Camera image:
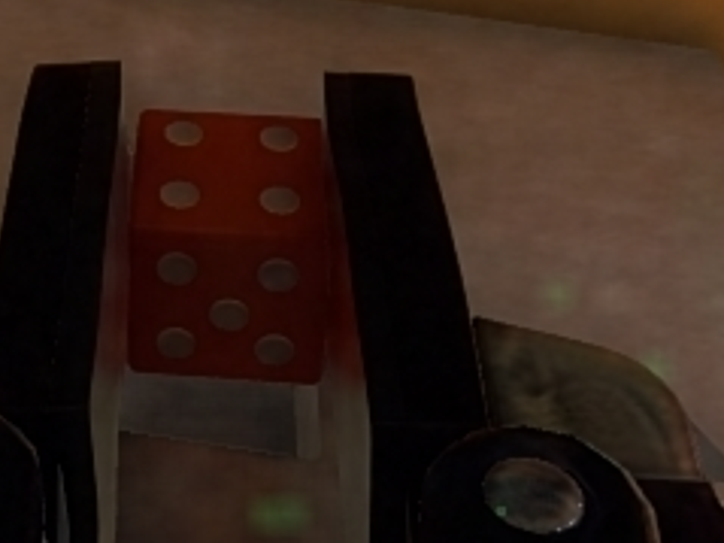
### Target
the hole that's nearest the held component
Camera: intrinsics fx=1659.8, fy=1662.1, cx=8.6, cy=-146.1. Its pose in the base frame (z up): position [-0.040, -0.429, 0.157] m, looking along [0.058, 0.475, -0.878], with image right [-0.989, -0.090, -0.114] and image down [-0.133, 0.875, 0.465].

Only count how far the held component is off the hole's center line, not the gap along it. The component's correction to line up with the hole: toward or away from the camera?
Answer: Toward

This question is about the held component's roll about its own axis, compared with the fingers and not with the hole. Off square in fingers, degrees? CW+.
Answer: +2°

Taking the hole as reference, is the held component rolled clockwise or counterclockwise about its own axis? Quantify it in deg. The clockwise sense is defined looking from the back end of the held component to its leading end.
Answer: 1° clockwise

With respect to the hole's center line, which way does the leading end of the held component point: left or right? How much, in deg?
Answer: 7° right

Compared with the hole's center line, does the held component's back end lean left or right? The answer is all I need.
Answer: Left

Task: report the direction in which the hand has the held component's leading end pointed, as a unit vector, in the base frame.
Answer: [-0.13, 0.99, -0.01]

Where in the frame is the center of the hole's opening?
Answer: (214, 365)

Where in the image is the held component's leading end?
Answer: (225, 314)

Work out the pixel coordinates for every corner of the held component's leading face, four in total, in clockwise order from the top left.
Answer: (139, 246), (317, 257), (322, 391), (126, 377)

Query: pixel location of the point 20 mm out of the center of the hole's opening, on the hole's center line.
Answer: (254, 168)

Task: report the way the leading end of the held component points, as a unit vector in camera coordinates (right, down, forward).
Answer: [0.04, 0.88, 0.47]

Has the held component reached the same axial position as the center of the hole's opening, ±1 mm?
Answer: No

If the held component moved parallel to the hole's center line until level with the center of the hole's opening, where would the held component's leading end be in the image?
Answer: (218, 351)

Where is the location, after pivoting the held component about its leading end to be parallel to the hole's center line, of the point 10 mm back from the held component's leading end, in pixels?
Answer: (245, 217)
